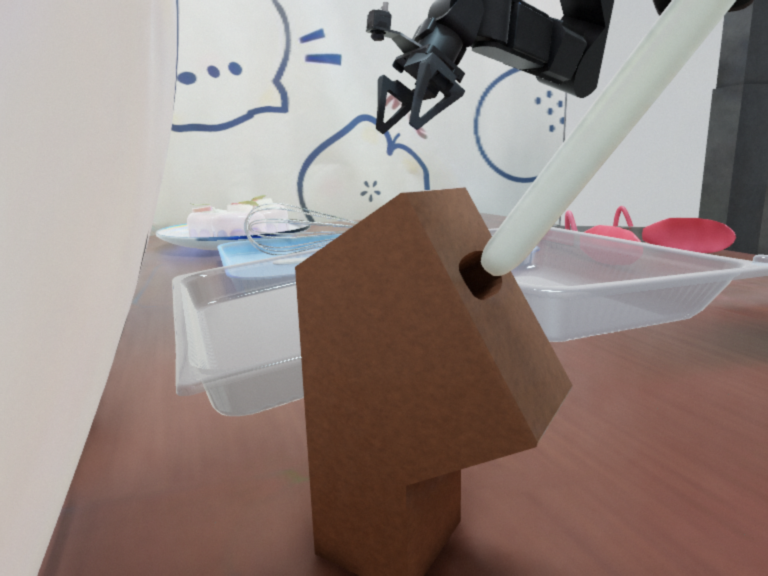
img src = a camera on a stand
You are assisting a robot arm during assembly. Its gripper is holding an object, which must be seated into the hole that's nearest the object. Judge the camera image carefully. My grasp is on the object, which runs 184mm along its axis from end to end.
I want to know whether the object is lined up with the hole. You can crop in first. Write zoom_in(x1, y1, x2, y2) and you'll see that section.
zoom_in(298, 10, 768, 480)
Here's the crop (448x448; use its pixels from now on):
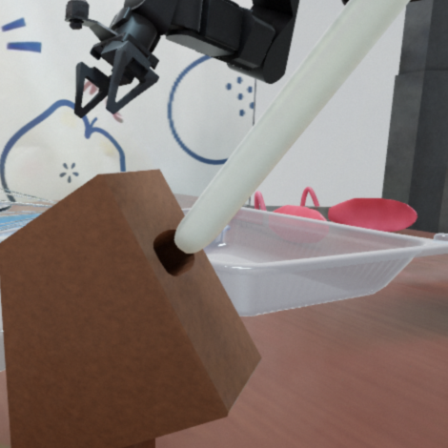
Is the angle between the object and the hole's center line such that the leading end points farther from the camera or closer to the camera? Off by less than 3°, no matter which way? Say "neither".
neither
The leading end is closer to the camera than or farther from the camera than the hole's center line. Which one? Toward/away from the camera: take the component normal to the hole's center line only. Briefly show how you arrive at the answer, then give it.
Leading end at [184, 248], hole at [175, 252]
Gap along the axis ≈ 3.1 mm
Pushed straight in, it lands at [173, 254]
Its miss has a component of 3.1 px closer to the camera
Scale that way ≈ 1.66 px/mm
Offset = 3.1 / 1.66 = 1.9 mm
Answer: Closer
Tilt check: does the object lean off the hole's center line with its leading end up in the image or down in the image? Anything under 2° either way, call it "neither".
Down
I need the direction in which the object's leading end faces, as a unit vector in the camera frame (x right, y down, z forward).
[-0.47, 0.72, 0.51]
